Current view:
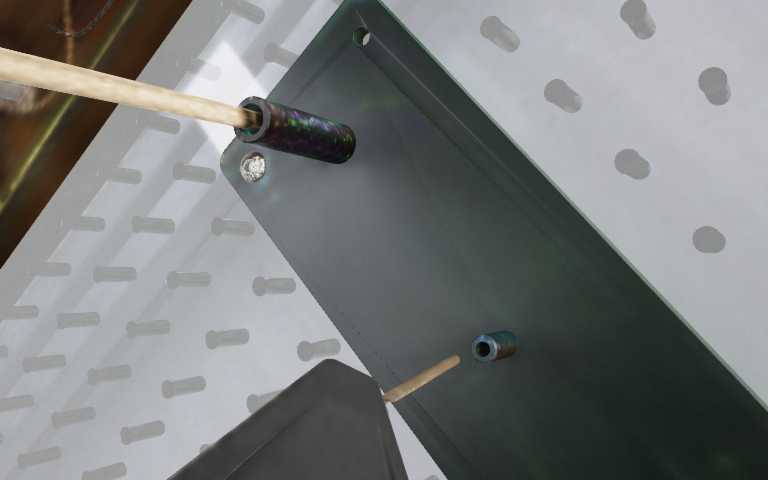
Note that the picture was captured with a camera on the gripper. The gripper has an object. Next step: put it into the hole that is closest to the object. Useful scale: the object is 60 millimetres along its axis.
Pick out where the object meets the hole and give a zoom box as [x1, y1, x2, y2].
[380, 310, 500, 430]
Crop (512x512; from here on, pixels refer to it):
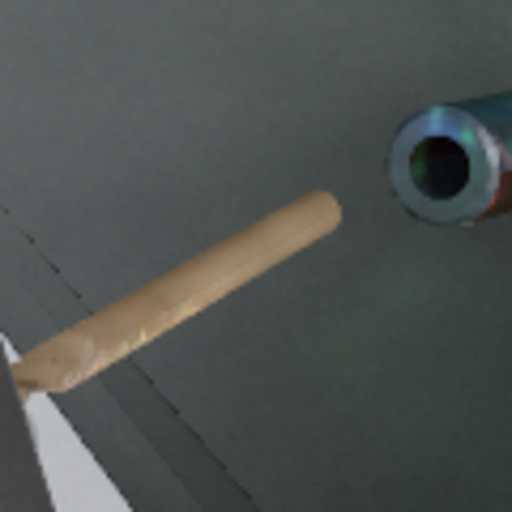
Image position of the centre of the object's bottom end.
(322, 210)
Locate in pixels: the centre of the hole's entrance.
(439, 167)
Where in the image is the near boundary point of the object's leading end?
(341, 205)
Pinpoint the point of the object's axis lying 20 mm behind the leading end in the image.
(156, 308)
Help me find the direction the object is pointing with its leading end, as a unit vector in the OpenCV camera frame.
[0.47, -0.09, 0.88]
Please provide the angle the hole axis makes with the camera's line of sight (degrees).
22
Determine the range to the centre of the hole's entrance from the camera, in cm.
17.3 cm
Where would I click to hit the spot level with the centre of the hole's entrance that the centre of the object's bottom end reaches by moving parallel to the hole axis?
(358, 201)
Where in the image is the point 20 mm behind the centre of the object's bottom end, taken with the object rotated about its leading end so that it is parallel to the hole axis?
(149, 252)
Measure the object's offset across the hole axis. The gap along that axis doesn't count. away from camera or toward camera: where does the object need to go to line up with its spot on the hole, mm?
toward camera, 5 mm
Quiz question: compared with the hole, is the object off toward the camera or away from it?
Away from it
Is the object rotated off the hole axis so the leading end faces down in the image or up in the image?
up
